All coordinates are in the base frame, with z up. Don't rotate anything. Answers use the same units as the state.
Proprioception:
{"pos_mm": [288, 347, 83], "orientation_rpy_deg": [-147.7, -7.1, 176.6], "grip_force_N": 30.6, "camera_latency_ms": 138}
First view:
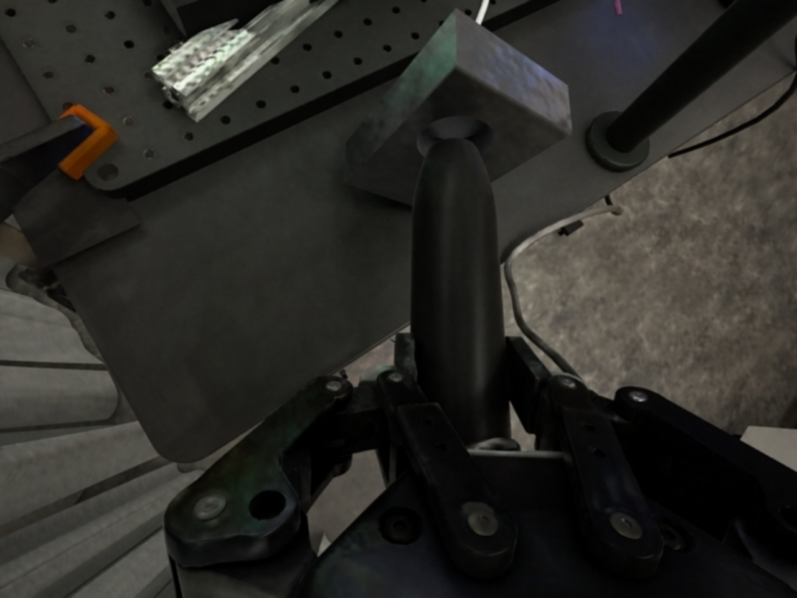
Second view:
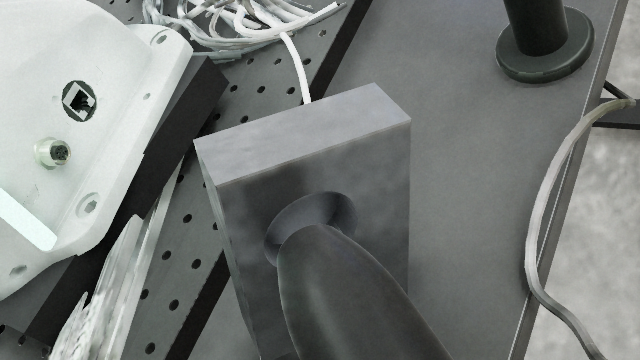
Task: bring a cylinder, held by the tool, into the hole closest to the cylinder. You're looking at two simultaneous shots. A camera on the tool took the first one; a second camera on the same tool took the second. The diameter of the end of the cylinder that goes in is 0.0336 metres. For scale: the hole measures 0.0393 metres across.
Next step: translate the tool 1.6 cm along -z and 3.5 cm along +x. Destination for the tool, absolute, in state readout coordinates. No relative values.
[323, 347, 67]
